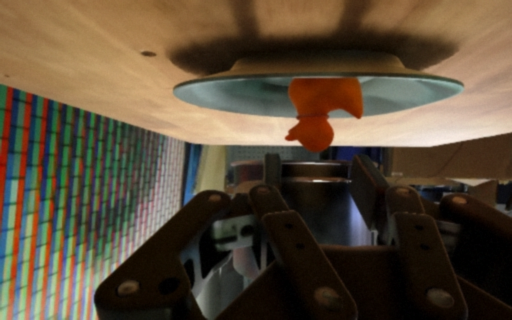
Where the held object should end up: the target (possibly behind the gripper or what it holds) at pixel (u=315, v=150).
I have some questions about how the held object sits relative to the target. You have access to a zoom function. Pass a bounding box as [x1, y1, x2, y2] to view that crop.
[220, 70, 470, 320]
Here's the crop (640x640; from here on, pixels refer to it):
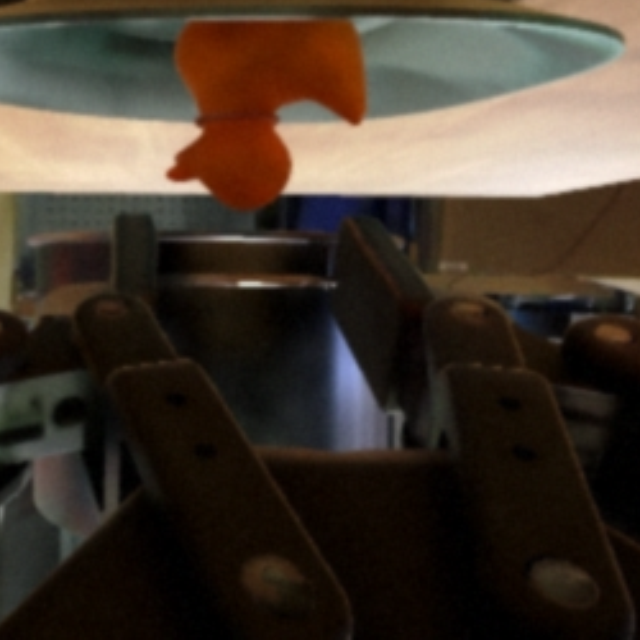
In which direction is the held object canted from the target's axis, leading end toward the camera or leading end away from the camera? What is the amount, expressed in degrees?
Away, 1°
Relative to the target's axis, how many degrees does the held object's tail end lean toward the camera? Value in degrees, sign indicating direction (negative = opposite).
1
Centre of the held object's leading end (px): [210, 238]
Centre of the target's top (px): [245, 205]
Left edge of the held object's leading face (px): [30, 238]
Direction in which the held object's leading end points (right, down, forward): [0.01, -1.00, 0.06]
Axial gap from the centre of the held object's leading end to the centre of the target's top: 9 mm
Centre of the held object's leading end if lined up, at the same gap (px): [244, 238]
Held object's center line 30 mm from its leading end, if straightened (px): [208, 353]
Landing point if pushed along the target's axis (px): [210, 205]
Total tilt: 1°
